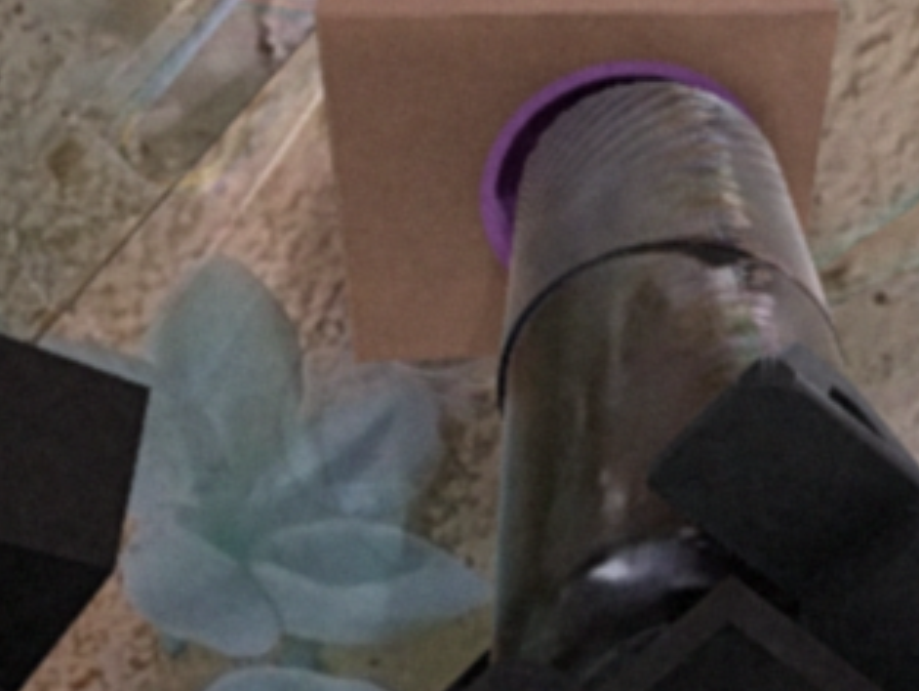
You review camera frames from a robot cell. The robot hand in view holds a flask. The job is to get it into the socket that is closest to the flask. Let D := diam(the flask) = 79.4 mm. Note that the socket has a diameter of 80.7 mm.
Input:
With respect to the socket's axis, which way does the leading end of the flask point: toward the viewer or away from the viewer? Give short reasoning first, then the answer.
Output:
If it were straight, the flask would be seen about 32° from end-on
It's seen about 26° from end-on
Its tail end leans 32 - 26 = 6° toward the viewer, so its leading end points away from the viewer
Answer: away
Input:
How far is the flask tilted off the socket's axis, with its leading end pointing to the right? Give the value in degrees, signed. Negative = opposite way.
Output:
5
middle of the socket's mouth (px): (627, 197)
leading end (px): (651, 207)
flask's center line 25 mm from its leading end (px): (655, 246)
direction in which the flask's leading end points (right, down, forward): [-0.02, -0.46, 0.89]
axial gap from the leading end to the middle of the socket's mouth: 7.9 mm
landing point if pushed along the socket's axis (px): (647, 194)
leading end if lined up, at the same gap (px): (631, 210)
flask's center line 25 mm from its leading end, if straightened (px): (664, 252)
